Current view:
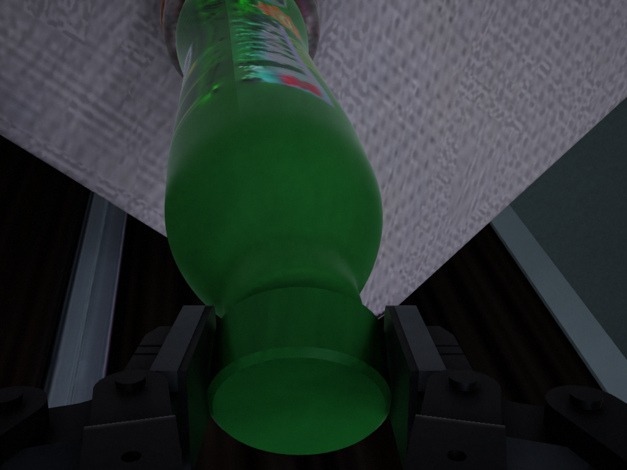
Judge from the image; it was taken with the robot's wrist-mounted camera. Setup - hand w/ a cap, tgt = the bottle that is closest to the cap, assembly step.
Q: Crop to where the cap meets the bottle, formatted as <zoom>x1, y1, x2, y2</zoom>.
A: <zoom>160, 120, 430, 390</zoom>
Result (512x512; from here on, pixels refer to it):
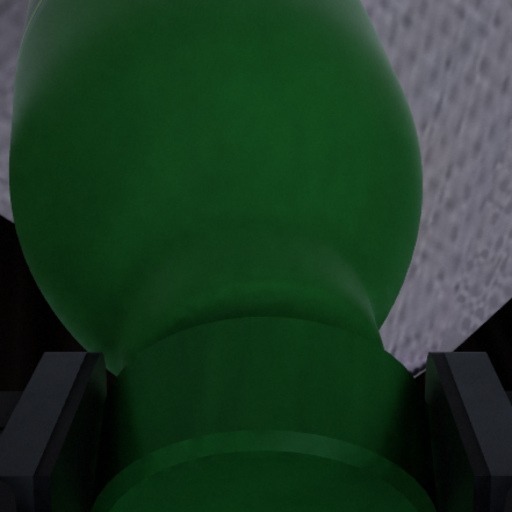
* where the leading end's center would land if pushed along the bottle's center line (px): (260, 400)
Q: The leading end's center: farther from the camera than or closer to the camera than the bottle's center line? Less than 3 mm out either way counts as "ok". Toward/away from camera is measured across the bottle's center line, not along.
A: ok
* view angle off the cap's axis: 52°
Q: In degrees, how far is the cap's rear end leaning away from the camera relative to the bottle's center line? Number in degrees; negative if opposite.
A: 8
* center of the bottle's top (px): (259, 399)
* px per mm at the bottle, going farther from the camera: 6.0
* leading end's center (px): (265, 427)
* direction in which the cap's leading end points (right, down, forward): [0.00, -0.68, 0.74]
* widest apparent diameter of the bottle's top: 263 px
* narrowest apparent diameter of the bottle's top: 198 px
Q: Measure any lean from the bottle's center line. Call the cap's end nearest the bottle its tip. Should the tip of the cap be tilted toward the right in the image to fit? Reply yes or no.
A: no
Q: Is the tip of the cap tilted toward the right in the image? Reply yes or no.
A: yes
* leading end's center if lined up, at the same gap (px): (264, 426)
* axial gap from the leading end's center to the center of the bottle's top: 5 mm
